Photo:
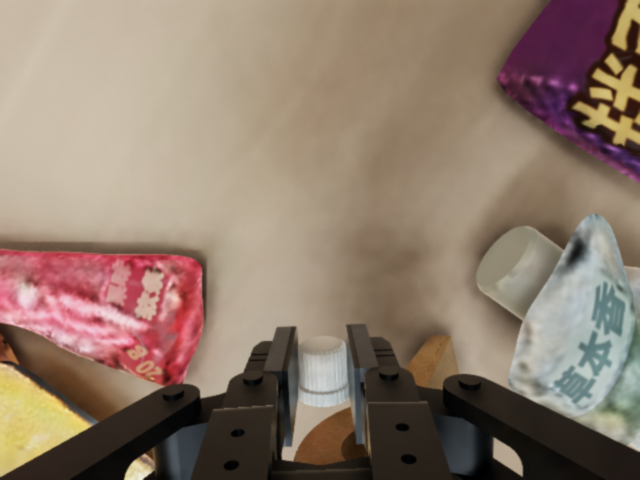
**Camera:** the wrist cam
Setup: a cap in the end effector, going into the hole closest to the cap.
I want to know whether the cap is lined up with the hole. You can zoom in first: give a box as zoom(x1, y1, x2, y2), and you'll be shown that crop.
zoom(200, 220, 460, 480)
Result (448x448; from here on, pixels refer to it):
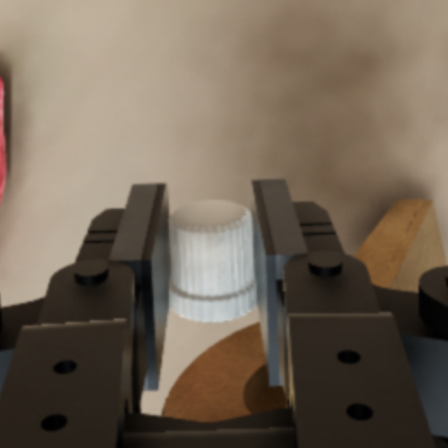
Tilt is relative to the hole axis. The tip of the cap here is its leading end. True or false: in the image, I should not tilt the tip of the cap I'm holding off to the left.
True
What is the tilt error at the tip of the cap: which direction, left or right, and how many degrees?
Left, 12°
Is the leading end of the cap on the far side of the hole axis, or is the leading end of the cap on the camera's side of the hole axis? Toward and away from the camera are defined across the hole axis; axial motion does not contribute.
far side
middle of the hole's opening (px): (298, 384)
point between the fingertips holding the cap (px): (210, 242)
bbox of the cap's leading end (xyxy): [167, 279, 260, 324]
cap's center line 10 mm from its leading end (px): (212, 252)
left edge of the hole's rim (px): (242, 400)
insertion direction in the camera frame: [0.25, 0.96, 0.14]
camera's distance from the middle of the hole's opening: 16.5 cm
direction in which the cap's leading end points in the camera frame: [0.04, 0.99, 0.14]
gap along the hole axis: 17.5 mm
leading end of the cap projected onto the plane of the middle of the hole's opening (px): (235, 381)
